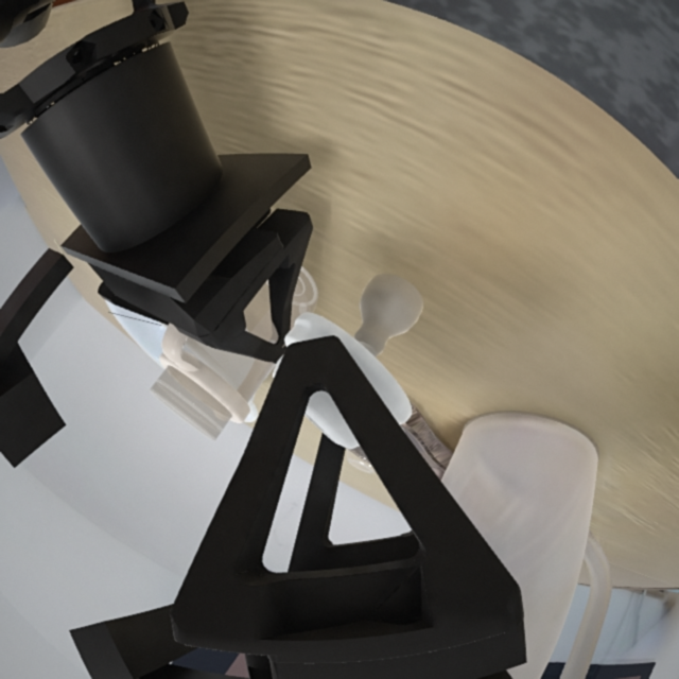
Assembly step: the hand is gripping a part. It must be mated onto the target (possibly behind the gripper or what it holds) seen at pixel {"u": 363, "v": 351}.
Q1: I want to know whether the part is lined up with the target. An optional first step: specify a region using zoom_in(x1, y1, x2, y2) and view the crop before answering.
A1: zoom_in(220, 230, 470, 480)
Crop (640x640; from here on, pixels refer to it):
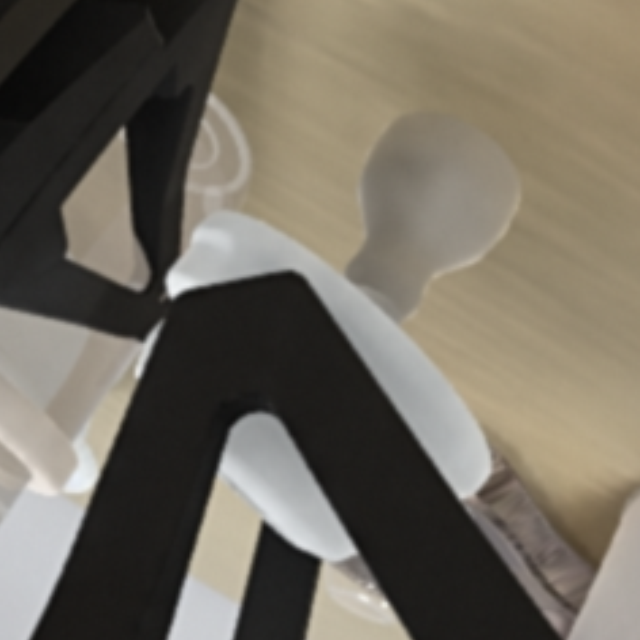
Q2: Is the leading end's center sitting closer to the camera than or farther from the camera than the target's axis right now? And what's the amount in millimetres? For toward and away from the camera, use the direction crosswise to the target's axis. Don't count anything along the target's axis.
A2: closer, 2 mm
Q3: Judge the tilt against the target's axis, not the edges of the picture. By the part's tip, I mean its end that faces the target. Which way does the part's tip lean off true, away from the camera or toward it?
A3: Toward
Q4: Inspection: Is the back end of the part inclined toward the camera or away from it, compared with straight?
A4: The back end is inclined 12° away from the camera.
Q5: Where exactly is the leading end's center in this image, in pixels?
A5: (345, 350)
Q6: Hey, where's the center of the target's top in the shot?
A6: (368, 310)
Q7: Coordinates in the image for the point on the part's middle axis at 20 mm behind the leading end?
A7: (243, 457)
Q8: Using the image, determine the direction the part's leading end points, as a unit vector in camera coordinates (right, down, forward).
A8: [0.68, -0.69, 0.26]
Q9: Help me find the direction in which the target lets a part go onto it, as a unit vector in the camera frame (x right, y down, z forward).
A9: [0.47, -0.74, 0.48]
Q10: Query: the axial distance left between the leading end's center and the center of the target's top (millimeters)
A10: 8 mm
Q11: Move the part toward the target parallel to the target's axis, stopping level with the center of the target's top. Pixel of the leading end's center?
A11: (372, 304)
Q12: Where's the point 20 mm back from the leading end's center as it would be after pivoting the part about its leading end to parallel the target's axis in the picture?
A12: (273, 472)
